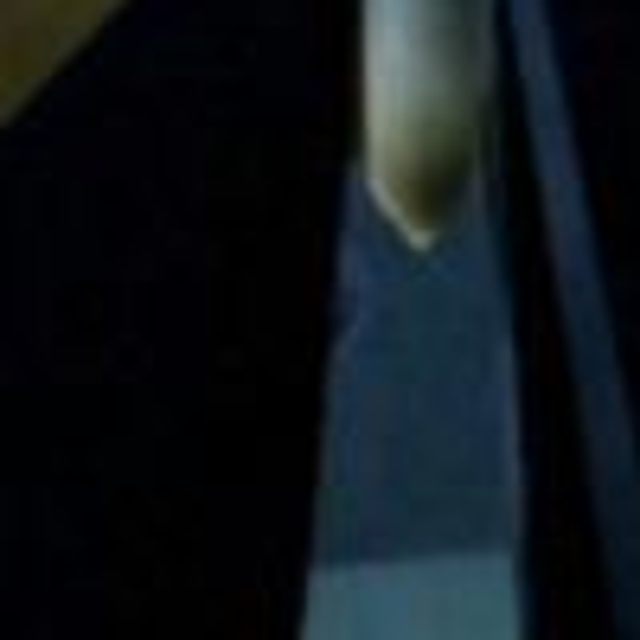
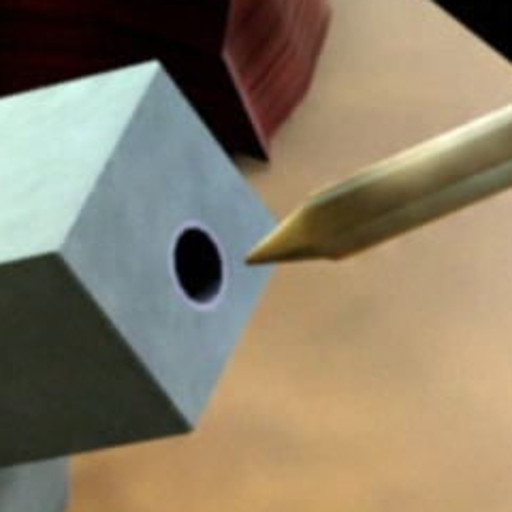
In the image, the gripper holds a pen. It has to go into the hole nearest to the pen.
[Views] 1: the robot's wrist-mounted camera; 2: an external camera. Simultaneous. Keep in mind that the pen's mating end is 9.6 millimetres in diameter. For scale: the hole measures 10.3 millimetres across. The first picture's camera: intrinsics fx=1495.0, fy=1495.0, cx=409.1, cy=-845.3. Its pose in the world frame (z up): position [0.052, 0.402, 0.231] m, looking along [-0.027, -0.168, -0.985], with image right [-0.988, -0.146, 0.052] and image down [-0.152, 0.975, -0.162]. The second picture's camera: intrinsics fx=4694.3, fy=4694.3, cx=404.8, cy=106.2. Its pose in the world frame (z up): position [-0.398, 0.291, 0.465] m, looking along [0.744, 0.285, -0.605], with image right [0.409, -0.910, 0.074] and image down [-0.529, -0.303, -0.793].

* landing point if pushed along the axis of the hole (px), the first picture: [397, 342]
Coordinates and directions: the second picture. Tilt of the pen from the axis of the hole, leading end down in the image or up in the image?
down
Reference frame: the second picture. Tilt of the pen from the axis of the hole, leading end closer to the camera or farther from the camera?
closer
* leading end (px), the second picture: [247, 261]
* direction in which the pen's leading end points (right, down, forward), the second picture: [-0.79, 0.35, 0.50]
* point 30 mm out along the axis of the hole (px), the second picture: [379, 227]
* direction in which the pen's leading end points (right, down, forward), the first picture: [0.00, 0.86, 0.51]
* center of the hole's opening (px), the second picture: [198, 265]
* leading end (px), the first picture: [422, 244]
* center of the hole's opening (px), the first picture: [309, 289]
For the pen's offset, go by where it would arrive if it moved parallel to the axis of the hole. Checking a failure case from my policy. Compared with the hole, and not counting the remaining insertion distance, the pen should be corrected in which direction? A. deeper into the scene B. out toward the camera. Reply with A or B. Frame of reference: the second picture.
A
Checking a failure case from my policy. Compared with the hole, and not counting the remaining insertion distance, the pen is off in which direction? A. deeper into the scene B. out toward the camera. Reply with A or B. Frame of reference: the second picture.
B
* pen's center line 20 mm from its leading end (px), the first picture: [423, 126]
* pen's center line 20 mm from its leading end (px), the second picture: [369, 208]
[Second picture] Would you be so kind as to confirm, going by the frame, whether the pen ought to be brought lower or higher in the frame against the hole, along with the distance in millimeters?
Higher, 0.8 mm
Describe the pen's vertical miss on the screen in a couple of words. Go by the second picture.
Too far down
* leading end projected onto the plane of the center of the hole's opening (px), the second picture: [156, 280]
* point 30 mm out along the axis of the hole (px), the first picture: [350, 85]
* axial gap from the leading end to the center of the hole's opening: 15.2 mm
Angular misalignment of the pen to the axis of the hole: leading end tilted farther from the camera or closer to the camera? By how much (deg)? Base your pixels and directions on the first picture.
8.2° farther
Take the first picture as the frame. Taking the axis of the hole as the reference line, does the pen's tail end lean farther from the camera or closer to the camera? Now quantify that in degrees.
8.2° closer
